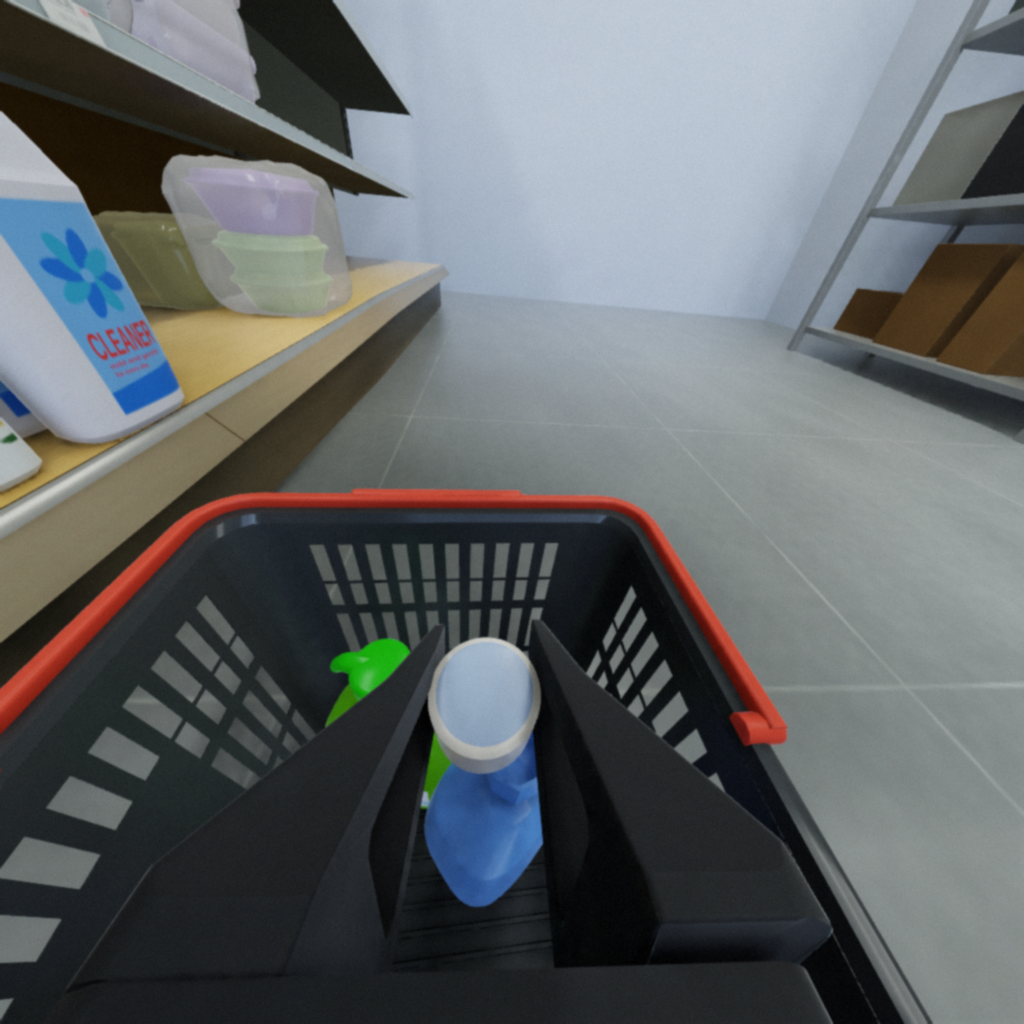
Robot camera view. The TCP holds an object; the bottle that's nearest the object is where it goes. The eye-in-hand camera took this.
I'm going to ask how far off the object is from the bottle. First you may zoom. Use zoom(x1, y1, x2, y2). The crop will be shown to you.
zoom(340, 640, 610, 910)
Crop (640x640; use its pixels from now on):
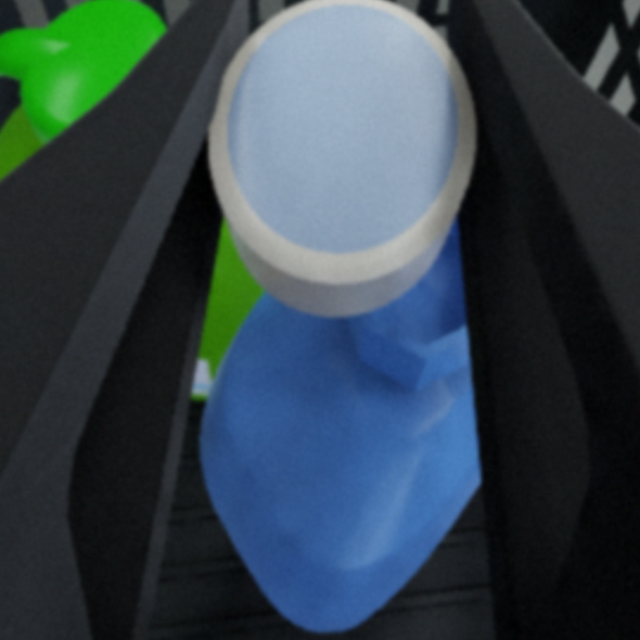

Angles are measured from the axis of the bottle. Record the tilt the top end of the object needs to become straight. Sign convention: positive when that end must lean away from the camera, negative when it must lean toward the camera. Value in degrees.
5°

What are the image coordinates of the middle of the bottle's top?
(424, 254)

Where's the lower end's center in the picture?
(342, 175)

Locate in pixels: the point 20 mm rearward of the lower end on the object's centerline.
(344, 121)

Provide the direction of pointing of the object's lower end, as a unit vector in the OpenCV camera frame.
[-0.07, 0.72, 0.69]

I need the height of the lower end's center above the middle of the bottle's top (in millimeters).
25 mm

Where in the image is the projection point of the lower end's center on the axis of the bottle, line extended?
(441, 187)

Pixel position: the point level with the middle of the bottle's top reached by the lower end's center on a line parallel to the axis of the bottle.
(338, 243)
